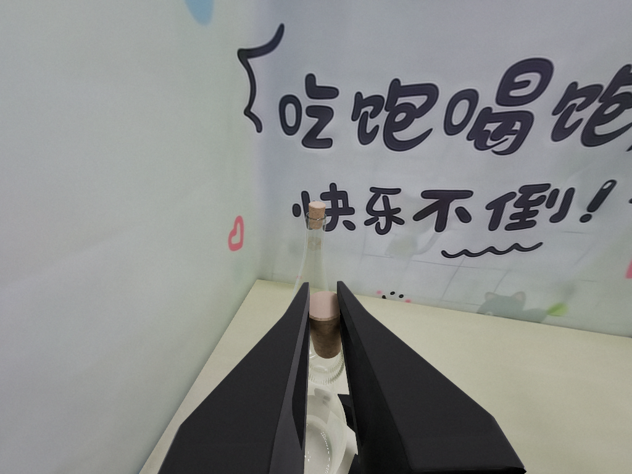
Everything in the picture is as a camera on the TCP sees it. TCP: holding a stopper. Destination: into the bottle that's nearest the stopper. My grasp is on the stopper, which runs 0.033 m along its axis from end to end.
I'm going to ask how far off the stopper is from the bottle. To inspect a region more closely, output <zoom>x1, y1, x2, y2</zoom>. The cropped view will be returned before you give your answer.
<zoom>260, 270, 410, 420</zoom>
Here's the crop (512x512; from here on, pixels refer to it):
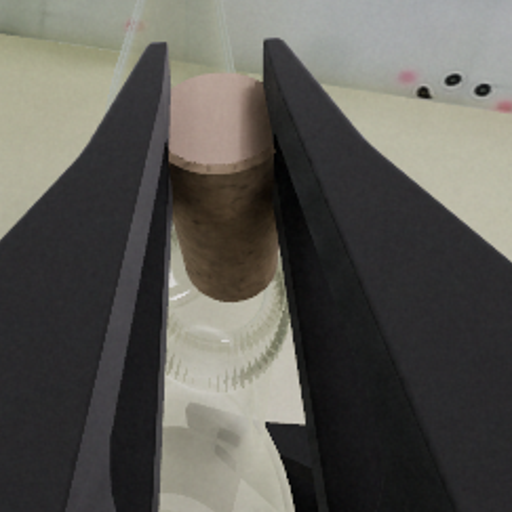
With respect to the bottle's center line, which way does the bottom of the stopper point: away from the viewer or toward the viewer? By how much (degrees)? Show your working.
Bottom at [231, 260]
30 mm back along its center line: [219, 131]
If it were straight, that would be at [248, 154]
The difference has a component of 20.2 px away from the viewer
At about 5.26 px/mm, that's 20.2 / 5.26 = 3.8 mm
Its rear end leans asin(3.8 / 30) = 7° that way, so its bottom points toward the viewer
So: toward, 7°
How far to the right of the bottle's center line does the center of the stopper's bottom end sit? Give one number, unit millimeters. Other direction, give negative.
+2.5
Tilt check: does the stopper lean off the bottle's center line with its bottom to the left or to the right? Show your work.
Bottom at [231, 260]
30 mm back along its center line: [219, 131]
If it were straight, that would be at [248, 154]
The difference has a component of 32.6 px to the left
At about 6.32 px/mm, that's 32.6 / 6.32 = 5.2 mm
Its rear end leans asin(5.2 / 30) = 10° that way, so its bottom points to the right
So: right
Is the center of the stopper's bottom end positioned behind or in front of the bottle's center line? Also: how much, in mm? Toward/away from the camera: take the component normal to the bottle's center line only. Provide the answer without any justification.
in front, 4.8 mm
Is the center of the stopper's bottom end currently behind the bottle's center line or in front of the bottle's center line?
in front
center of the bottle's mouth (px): [216, 269]
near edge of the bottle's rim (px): [206, 329]
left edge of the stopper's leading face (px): [185, 255]
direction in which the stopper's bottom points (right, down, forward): [0.09, 0.92, 0.38]
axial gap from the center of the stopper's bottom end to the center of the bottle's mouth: 12.7 mm
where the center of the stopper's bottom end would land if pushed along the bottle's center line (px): [225, 297]
